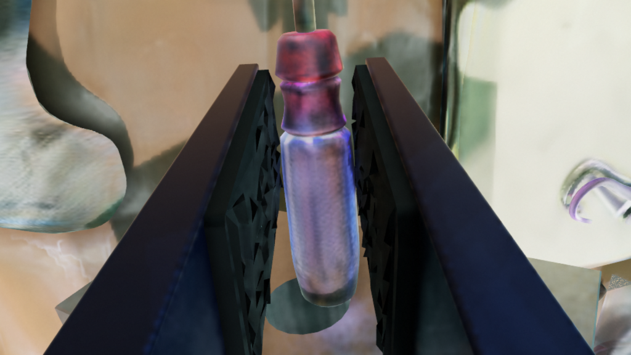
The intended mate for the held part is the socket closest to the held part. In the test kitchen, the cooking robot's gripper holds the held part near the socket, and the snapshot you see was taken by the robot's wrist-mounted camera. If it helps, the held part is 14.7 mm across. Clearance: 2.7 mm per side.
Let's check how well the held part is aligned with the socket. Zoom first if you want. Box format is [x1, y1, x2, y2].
[140, 5, 490, 355]
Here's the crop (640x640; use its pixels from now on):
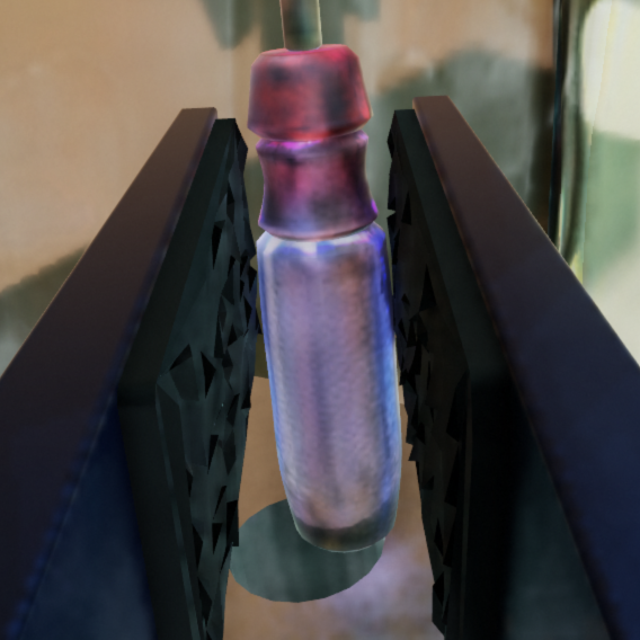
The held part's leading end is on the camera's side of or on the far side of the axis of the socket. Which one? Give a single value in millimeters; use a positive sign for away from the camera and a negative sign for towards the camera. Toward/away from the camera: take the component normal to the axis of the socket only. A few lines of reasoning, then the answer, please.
Leading end at (346, 527), socket at (305, 543)
Gap along the axis ≈ 3.1 mm
Pushed straight in, it lands at (349, 546)
Its miss has a component of 11.1 px towards the camera
Scale that way ≈ 5.3 px/mm
Offset = 11.1 / 5.3 = 2.1 mm
Answer: -2.1
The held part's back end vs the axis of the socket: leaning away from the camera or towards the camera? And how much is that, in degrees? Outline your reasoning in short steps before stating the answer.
Leading end at (346, 527)
50 mm back along its center line: (309, 119)
If it were straight, that would be at (281, 129)
The difference has a component of 6.9 px away from the camera
At about 2.36 px/mm, that's 6.9 / 2.36 = 2.9 mm
Its back end leans asin(2.9 / 50) = 3° that way, so its leading end points towards the camera
Answer: 3° away
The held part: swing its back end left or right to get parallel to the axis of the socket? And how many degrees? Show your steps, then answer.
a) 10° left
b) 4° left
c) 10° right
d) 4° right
Leading end at (346, 527)
50 mm back along its center line: (309, 119)
If it were straight, that would be at (281, 129)
The difference has a component of 30.5 px right
At about 9.96 px/mm, that's 30.5 / 9.96 = 3.1 mm
Its back end leans asin(3.1 / 50) = 4° that way, so its leading end points left
Answer: b
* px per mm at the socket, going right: 7.9
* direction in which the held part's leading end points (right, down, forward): [0.09, 0.92, 0.38]
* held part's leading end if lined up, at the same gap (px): (302, 524)
